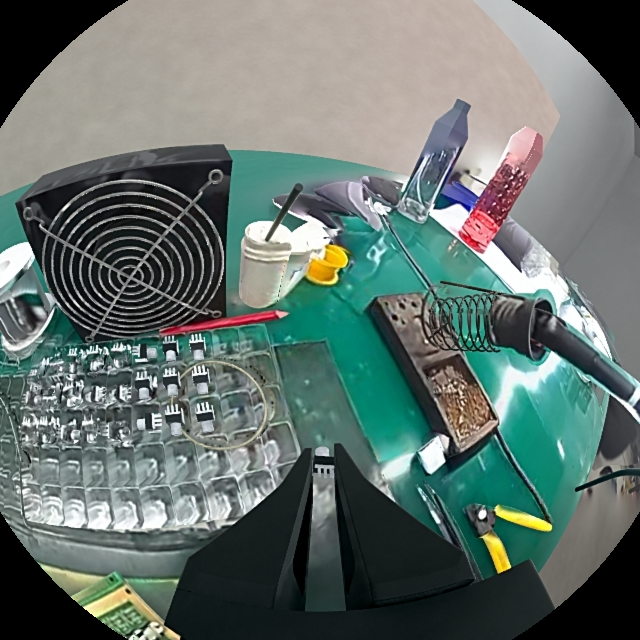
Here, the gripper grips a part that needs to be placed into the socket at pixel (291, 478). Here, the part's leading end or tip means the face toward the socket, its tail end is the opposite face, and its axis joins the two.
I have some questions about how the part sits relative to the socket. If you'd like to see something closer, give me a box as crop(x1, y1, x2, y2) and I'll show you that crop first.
crop(230, 410, 360, 540)
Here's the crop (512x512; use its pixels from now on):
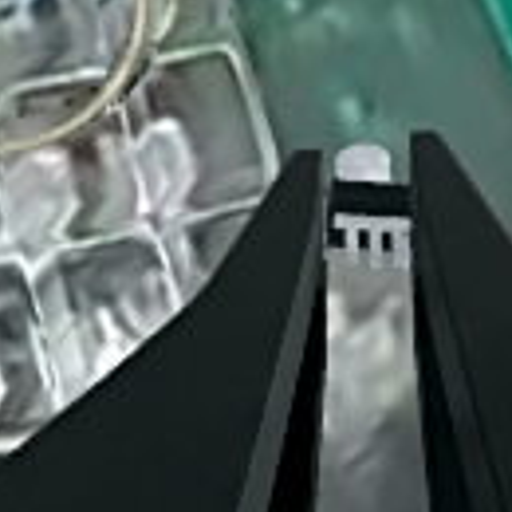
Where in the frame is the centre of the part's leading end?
x=355, y=232
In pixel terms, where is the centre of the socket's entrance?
x=243, y=271
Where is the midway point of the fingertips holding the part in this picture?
x=366, y=181
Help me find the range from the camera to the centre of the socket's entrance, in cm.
15.0 cm
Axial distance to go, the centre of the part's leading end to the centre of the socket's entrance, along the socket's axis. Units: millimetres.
Hard to tell from nearly end-on: about 22 to 38 mm. A side view would help.
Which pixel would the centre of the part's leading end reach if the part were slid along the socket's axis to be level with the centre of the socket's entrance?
x=308, y=253
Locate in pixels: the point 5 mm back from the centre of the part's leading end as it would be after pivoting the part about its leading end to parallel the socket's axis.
x=366, y=226
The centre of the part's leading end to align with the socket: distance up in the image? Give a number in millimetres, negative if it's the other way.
-3.1
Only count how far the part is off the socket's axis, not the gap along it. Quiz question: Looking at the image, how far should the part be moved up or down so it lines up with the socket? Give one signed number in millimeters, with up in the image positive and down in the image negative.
-3.1 mm
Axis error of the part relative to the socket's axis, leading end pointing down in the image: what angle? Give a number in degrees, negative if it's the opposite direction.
+16
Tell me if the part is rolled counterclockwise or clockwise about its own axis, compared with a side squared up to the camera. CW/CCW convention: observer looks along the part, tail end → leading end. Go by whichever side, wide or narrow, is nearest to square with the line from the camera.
Counterclockwise
